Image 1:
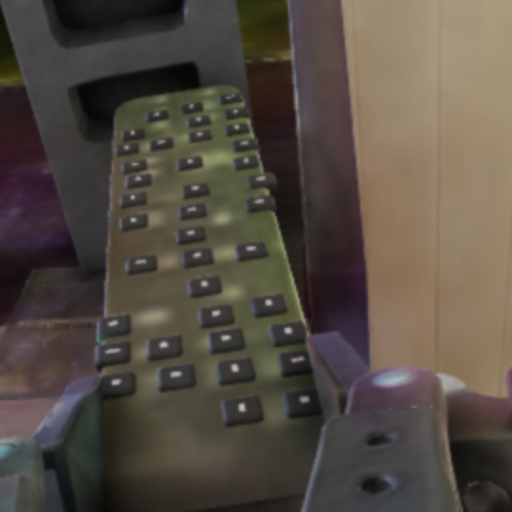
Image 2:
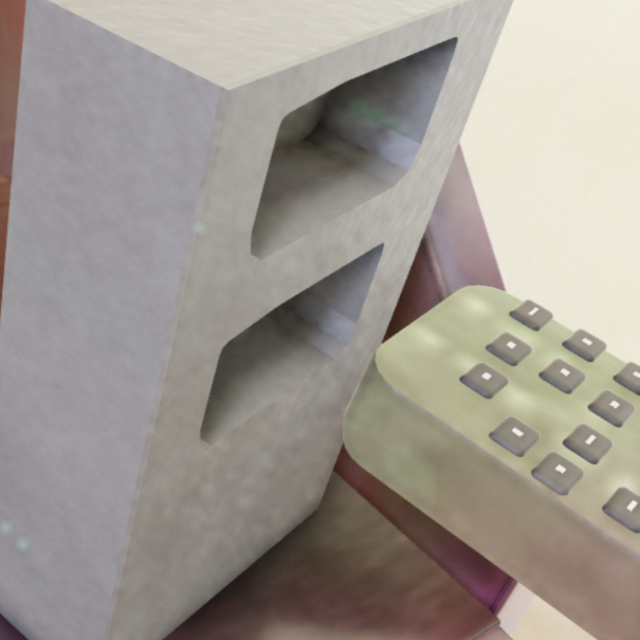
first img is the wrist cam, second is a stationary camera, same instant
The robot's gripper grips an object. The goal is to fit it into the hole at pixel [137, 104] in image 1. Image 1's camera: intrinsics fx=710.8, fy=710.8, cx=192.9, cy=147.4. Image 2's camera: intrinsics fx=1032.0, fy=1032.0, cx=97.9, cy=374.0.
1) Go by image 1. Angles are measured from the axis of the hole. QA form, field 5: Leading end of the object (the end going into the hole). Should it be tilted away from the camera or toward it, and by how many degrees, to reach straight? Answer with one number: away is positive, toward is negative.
3.2°
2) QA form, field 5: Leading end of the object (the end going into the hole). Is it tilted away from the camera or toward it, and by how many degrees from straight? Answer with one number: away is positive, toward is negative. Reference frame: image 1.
-3.2°
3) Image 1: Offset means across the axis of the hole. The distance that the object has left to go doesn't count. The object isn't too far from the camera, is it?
No, it isn't.
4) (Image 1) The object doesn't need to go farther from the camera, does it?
Yes, it does.
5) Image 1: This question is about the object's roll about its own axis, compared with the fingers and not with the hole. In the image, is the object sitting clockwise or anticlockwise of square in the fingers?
clockwise
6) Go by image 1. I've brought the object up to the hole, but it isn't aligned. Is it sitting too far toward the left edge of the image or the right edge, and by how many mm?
The right edge, 14.4 mm
